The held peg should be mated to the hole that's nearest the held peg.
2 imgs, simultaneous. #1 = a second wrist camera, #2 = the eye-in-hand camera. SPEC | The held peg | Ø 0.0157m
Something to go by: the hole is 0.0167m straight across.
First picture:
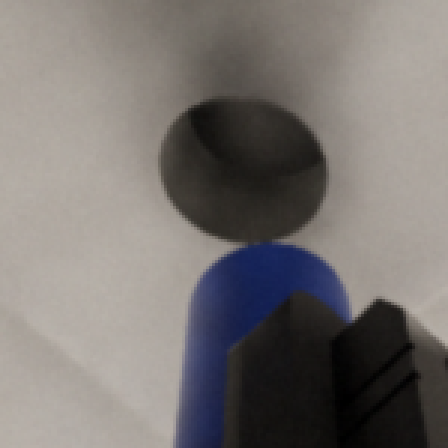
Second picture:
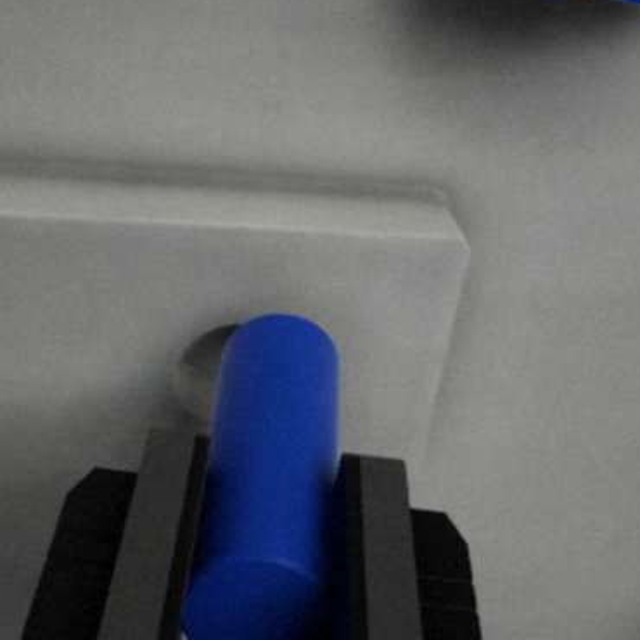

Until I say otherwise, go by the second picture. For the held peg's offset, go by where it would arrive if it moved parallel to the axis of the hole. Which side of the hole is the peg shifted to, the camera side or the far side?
The camera side, 7.9 mm.
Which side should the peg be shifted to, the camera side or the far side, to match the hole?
The far side, 7.9 mm.
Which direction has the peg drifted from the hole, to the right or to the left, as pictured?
It has drifted to the right.
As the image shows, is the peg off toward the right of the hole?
Yes
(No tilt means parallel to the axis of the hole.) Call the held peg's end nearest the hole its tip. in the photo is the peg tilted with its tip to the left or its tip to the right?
right
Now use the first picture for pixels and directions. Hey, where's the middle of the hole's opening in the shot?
(242, 171)
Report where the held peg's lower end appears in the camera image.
(270, 315)
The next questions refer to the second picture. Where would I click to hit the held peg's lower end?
(280, 363)
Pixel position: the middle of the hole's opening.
(234, 375)
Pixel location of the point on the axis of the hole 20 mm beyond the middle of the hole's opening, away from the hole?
(255, 460)
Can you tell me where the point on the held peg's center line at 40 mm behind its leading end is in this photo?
(261, 559)
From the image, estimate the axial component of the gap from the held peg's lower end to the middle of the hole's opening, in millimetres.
11.5 mm
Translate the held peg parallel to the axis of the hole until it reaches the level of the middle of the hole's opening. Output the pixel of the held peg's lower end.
(266, 318)
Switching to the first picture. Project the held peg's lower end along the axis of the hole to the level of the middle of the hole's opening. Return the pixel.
(287, 252)
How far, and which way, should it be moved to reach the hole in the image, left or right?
6.8 mm left
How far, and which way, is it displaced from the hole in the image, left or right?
6.8 mm right
